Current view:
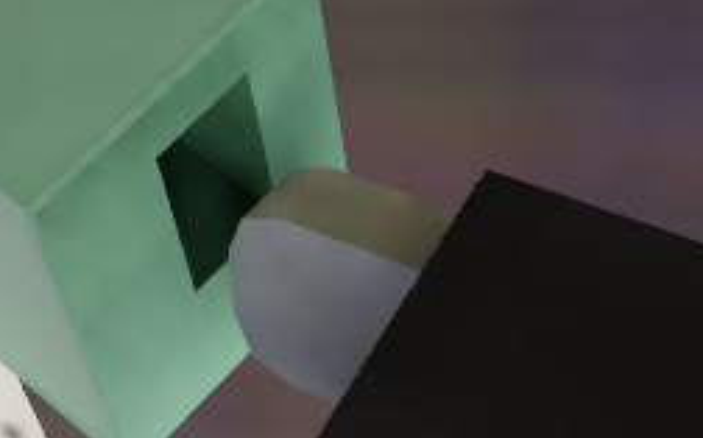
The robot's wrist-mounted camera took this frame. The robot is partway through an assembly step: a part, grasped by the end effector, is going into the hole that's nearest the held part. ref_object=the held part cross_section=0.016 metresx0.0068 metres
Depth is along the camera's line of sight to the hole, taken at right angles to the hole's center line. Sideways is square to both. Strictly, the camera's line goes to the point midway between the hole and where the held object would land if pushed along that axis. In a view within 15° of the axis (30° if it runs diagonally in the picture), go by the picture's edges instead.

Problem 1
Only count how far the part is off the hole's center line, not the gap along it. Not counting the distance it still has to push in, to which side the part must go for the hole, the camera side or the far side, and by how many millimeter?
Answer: To the camera side, 6 mm.
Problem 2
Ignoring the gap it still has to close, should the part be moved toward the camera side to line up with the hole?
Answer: Yes
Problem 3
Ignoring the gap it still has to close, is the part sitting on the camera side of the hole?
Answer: No
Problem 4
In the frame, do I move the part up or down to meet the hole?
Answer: up
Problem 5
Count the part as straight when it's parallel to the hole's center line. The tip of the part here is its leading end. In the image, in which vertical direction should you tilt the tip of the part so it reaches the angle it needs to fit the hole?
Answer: Up
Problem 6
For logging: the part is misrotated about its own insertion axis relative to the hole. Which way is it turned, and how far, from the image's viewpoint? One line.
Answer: clockwise 17 degrees
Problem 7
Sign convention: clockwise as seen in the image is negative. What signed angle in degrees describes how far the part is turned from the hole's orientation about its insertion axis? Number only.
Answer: -17
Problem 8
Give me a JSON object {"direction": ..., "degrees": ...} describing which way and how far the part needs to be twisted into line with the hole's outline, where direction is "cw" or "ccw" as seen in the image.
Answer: {"direction": "ccw", "degrees": 17}
